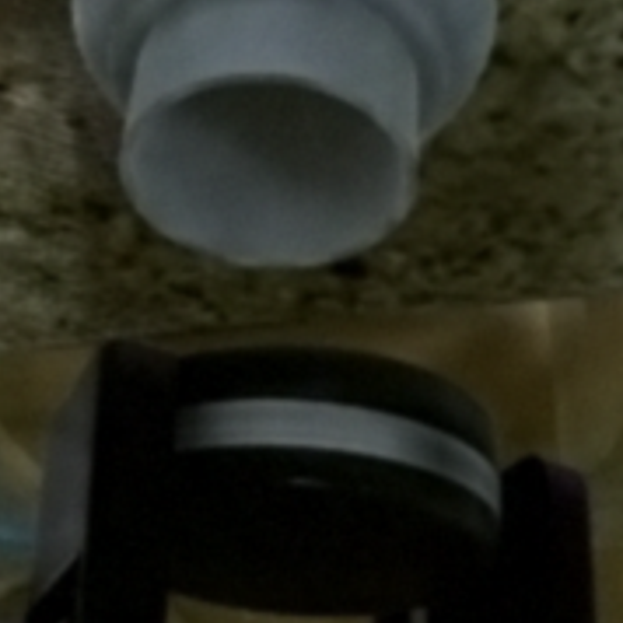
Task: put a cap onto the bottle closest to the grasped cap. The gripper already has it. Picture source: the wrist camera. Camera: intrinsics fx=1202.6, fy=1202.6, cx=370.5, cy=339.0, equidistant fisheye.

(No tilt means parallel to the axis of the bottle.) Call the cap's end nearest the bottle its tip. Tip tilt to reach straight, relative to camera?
4° away from the camera.
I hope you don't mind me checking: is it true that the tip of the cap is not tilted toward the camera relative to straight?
No
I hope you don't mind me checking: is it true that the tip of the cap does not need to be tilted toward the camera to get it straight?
Yes
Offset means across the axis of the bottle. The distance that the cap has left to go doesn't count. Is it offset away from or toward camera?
Away
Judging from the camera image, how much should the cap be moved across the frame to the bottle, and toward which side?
5.5 mm toward the left
